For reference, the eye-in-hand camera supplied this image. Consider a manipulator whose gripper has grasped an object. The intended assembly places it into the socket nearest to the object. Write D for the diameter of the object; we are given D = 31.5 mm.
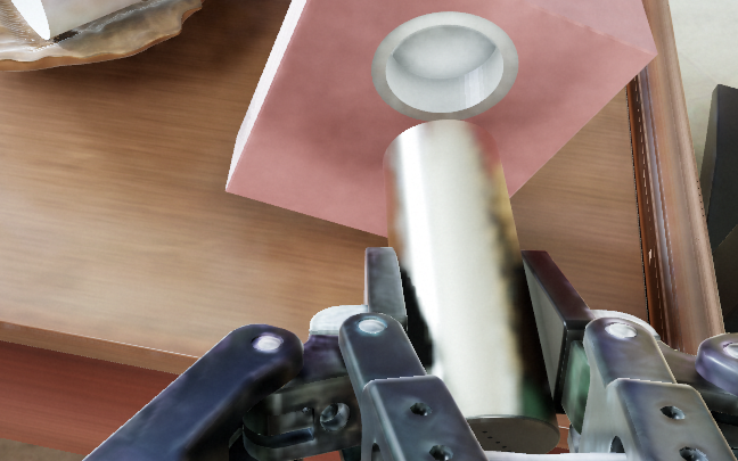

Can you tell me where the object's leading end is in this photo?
(440, 161)
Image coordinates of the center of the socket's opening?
(443, 71)
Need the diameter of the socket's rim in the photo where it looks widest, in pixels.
118 px
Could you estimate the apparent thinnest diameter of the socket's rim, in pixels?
87 px
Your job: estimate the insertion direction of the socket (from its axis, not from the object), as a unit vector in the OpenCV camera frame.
[0.08, -0.80, 0.59]
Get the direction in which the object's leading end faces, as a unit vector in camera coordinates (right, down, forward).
[-0.01, -0.79, 0.62]
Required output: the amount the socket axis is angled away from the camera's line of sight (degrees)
42°
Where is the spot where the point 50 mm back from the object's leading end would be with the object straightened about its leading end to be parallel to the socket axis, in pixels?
(443, 326)
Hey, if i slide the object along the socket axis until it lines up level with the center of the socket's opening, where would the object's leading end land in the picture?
(438, 97)
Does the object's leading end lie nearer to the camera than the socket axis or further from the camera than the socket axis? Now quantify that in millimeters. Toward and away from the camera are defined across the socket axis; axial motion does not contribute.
further, 10.0 mm
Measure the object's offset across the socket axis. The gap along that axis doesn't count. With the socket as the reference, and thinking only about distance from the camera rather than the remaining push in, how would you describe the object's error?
Further from the camera than the target
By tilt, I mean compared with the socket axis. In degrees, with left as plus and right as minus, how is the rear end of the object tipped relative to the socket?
-5°
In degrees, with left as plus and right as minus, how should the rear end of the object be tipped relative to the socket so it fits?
+5°
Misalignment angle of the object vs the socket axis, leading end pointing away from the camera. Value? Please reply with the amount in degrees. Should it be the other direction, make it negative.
1
